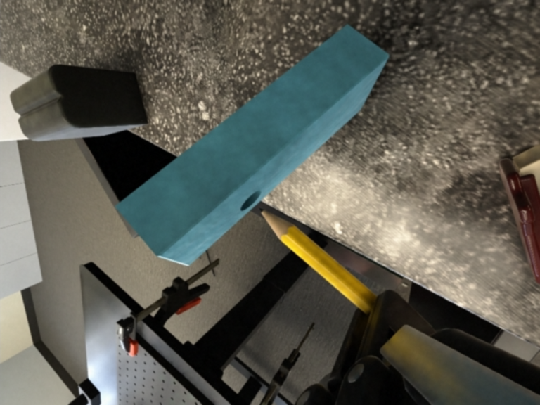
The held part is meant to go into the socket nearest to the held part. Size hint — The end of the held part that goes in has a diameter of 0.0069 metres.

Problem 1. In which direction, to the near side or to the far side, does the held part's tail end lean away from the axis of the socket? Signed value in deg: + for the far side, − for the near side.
7
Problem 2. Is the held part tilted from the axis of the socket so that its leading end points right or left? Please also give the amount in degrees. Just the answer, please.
4 degrees left
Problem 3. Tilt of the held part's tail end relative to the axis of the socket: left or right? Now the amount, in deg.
4 degrees right
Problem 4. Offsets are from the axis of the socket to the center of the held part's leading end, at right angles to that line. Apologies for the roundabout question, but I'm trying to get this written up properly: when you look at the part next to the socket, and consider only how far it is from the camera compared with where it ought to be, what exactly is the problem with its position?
It's too close to the camera
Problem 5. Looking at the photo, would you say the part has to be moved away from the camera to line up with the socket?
Yes
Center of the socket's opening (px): (251, 200)
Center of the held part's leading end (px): (258, 207)
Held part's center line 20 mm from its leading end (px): (298, 242)
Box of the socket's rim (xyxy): [240, 190, 261, 210]
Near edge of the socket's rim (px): (248, 197)
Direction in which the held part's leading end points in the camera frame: [-0.76, -0.65, 0.08]
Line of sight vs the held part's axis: 84 degrees
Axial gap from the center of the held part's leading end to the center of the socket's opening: 5 mm
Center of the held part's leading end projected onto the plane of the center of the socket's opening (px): (249, 199)
